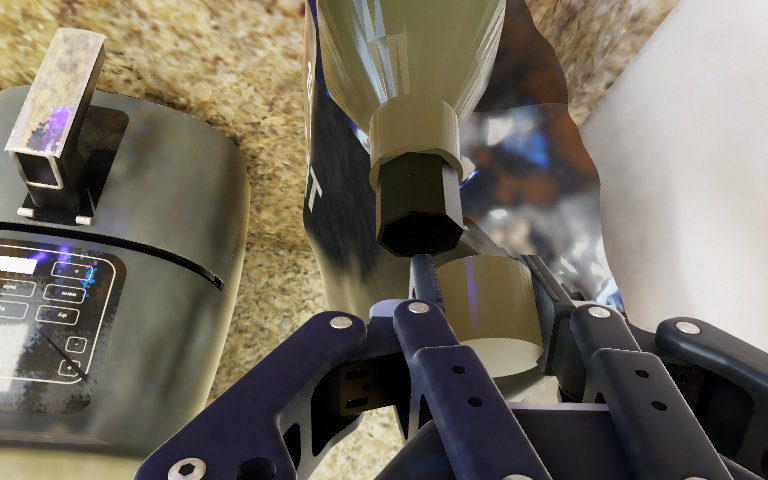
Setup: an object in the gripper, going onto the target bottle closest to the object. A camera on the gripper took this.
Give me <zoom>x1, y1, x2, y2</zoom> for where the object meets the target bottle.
<zoom>260, 130, 560, 430</zoom>
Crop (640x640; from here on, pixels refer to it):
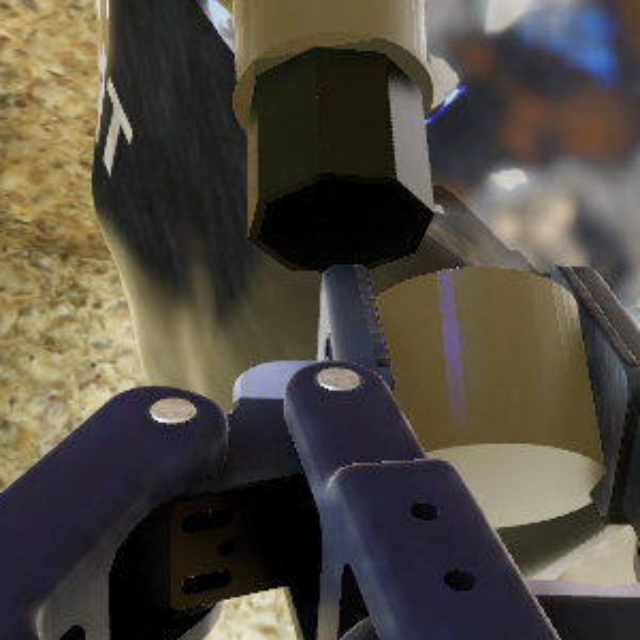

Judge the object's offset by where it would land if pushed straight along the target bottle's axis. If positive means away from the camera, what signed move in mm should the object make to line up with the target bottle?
-15 mm

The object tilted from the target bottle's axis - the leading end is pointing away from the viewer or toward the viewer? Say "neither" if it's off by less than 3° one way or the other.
neither

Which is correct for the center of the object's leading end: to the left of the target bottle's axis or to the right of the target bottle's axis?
Right

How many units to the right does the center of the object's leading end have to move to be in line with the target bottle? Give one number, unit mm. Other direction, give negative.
-17

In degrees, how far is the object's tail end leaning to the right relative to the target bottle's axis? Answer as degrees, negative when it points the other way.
-1

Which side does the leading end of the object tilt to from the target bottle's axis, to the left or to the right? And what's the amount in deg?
1° right
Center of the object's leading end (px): (465, 321)
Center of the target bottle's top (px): (340, 227)
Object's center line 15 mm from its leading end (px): (475, 417)
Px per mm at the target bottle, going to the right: 7.1
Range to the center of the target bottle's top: 15.2 cm
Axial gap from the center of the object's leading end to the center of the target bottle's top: 8 mm
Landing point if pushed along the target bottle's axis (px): (459, 272)
